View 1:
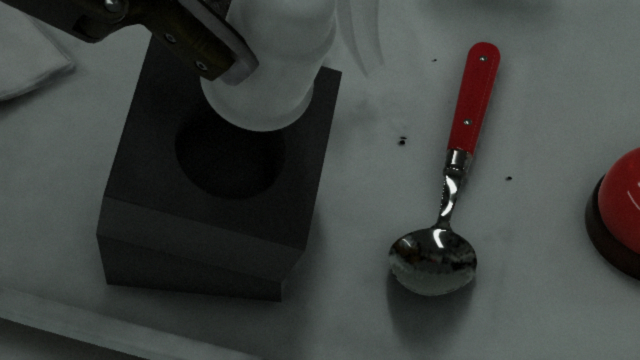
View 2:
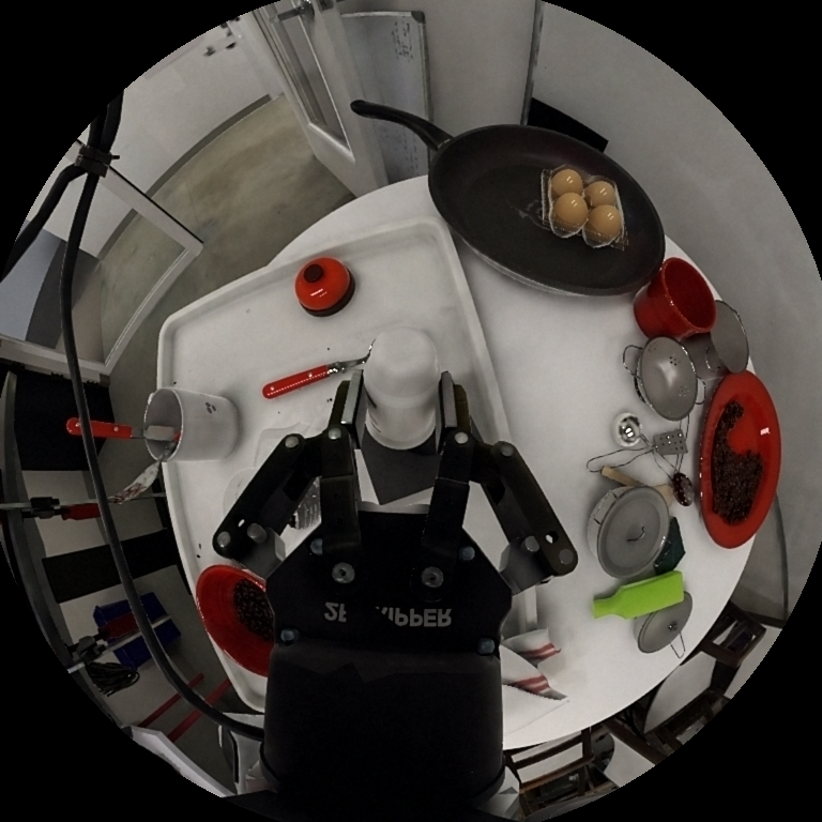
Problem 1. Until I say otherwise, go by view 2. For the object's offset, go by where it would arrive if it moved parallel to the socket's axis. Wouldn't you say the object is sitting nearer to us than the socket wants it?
Yes

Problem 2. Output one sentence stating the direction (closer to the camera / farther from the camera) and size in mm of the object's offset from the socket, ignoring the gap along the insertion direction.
The object is 7.1 mm closer to the camera.

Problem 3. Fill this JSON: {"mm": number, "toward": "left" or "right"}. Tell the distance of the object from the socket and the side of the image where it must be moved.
{"mm": 17.7, "toward": "right"}

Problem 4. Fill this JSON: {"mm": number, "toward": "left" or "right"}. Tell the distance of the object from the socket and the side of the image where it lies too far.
{"mm": 17.7, "toward": "left"}
